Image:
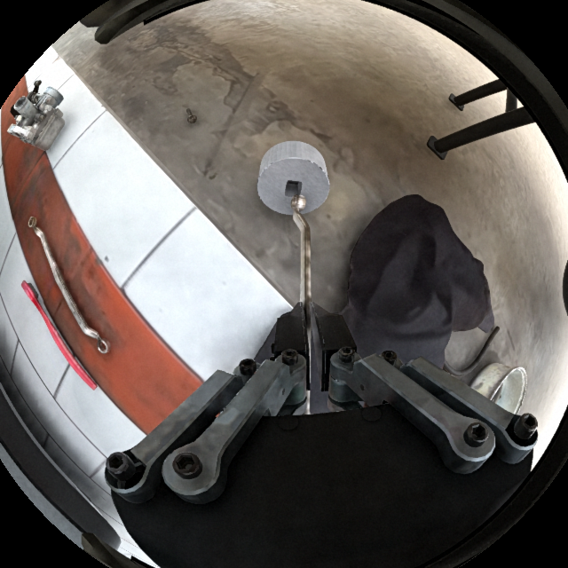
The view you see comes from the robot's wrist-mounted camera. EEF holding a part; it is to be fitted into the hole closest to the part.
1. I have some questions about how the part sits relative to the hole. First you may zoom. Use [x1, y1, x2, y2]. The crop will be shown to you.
[260, 140, 360, 240]
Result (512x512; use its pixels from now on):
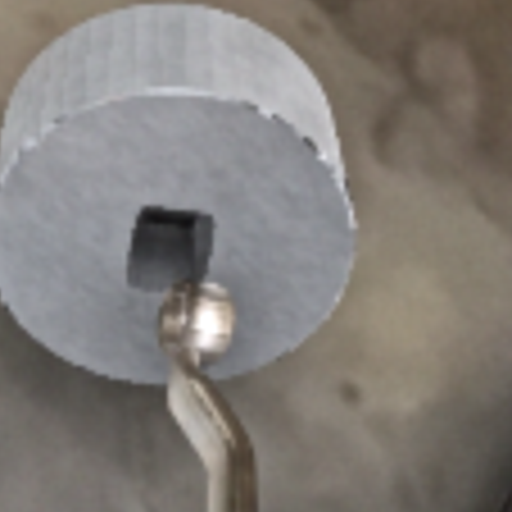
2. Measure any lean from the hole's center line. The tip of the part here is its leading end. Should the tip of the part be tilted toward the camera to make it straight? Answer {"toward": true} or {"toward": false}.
{"toward": false}
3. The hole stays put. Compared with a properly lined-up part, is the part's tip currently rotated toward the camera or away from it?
The tip is rotated 16° toward the camera.
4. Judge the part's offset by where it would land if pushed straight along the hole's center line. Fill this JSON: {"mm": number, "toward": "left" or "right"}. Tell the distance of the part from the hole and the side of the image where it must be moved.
{"mm": 2.9, "toward": "left"}
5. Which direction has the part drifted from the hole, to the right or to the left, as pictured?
It has drifted to the right.
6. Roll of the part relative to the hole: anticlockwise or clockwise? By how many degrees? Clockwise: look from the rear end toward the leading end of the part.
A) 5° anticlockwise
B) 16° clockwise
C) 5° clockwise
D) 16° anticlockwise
B
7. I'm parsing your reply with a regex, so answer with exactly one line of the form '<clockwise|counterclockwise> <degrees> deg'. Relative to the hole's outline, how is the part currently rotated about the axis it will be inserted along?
clockwise 16 deg
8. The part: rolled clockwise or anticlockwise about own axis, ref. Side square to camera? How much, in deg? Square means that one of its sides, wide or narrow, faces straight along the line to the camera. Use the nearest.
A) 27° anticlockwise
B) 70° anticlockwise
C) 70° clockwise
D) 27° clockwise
D
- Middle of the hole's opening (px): (170, 252)
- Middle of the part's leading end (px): (191, 287)
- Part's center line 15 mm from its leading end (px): (194, 379)
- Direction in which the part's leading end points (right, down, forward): [0.01, -0.97, 0.25]
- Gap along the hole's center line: 8.7 mm
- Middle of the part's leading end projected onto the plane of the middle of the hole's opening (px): (190, 250)
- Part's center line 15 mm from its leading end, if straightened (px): (194, 359)
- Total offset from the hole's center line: 2.9 mm
